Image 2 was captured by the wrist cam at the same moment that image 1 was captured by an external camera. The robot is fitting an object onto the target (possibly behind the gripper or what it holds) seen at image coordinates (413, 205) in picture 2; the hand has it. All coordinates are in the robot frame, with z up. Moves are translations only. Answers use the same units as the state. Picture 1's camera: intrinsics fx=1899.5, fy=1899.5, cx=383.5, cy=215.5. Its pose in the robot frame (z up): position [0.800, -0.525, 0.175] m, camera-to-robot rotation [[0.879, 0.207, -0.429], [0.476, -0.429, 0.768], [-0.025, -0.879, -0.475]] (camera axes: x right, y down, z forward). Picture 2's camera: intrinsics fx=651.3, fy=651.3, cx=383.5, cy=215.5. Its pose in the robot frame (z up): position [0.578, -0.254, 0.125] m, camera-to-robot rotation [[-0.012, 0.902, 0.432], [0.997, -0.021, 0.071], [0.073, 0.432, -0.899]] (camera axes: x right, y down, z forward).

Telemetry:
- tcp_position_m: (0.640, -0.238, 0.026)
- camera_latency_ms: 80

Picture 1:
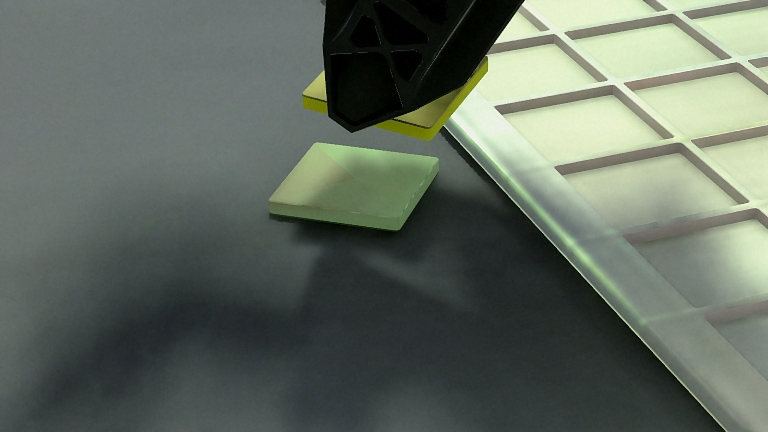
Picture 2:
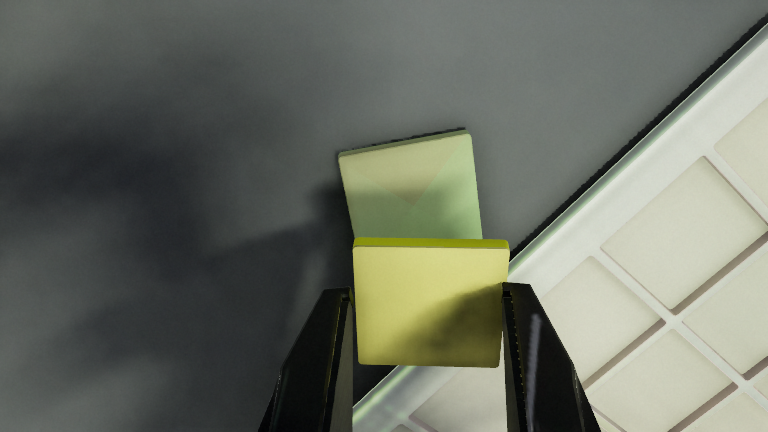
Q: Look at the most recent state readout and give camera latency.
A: 80 ms

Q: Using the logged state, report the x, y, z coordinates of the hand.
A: (0.640, -0.238, 0.026)
